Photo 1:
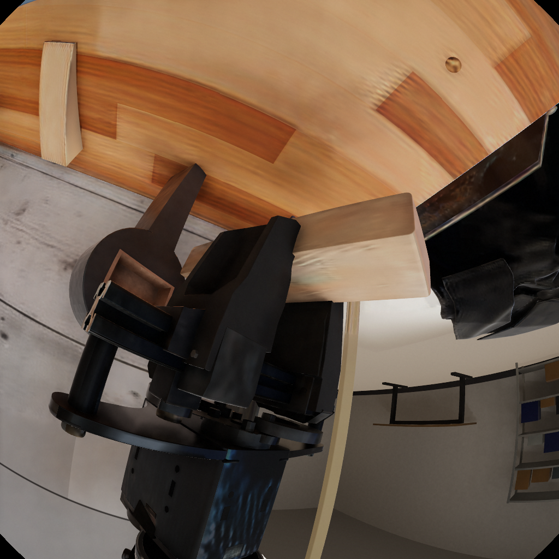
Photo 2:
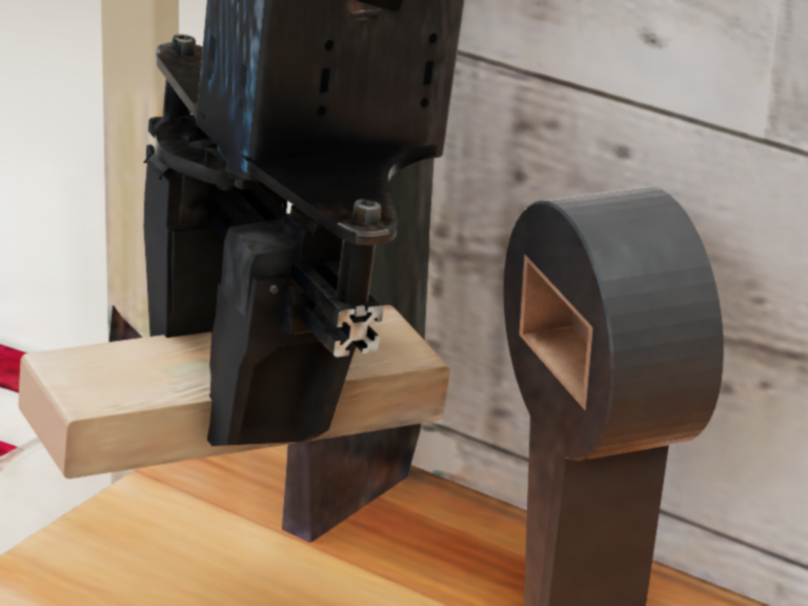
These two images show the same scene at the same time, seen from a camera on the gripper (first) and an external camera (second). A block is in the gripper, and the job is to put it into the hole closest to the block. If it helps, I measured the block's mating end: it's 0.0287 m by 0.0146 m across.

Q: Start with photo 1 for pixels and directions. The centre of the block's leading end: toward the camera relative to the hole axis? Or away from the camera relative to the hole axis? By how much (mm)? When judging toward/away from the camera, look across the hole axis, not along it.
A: away, 22.5 mm

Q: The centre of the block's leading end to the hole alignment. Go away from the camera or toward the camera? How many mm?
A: toward, 22.5 mm

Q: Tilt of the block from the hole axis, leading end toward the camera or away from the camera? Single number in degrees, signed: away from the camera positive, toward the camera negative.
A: 7.5

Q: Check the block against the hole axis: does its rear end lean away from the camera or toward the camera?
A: toward

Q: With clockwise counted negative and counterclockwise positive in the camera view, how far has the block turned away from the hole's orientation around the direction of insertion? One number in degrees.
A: -2.5°

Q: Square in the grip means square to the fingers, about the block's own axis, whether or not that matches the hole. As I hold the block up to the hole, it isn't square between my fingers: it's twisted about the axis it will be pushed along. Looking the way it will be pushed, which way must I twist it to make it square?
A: Counterclockwise

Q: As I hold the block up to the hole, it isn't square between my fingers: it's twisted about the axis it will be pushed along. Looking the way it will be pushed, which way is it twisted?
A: Clockwise

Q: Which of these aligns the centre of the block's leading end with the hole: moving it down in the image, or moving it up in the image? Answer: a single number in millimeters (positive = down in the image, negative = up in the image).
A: 0.1

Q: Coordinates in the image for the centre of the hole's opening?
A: [140, 288]

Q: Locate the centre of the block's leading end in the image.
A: [208, 277]

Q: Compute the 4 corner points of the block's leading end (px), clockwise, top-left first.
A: [192, 247], [233, 280], [224, 306], [178, 274]

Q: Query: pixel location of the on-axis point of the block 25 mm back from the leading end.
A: [246, 271]

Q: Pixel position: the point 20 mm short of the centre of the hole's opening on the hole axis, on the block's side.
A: [163, 284]

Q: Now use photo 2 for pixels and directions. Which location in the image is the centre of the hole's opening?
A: [554, 331]

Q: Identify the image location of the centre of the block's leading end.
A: [419, 361]

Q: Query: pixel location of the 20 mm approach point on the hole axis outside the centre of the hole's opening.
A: [471, 343]

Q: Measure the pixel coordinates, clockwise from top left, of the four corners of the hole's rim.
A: [527, 261], [588, 327], [582, 402], [522, 334]

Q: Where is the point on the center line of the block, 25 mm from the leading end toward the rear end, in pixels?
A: [320, 376]

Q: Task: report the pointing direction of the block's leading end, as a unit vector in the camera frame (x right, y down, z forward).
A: [0.88, -0.12, 0.45]

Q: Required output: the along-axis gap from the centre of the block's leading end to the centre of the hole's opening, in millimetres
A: 24.8 mm

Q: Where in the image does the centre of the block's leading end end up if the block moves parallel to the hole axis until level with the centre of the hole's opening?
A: [518, 345]

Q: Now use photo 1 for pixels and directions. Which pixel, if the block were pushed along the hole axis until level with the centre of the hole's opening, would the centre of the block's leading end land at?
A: [176, 282]
